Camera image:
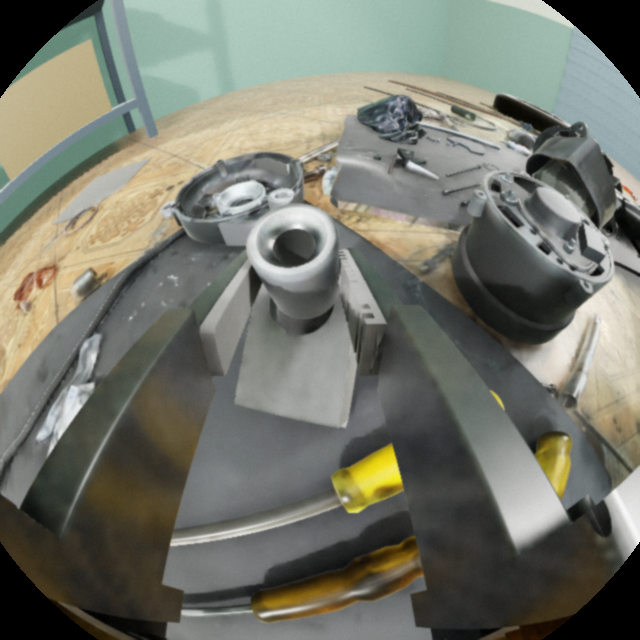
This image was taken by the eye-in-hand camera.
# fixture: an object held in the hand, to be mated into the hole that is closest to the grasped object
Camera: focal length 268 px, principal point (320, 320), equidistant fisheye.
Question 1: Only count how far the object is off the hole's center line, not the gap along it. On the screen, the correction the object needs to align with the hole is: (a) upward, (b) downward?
(b) downward
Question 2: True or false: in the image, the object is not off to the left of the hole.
True
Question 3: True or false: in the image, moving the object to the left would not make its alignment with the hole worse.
True
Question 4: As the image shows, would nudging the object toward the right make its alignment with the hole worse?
Yes
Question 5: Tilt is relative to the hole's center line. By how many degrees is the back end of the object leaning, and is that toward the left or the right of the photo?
10°, toward the right.
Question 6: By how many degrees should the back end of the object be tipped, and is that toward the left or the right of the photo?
10°, toward the left.
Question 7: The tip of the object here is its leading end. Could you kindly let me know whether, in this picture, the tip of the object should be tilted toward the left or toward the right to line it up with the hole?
The tip should be tilted toward the right.
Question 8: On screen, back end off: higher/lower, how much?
Higher, 3°
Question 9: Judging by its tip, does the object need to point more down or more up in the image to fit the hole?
up
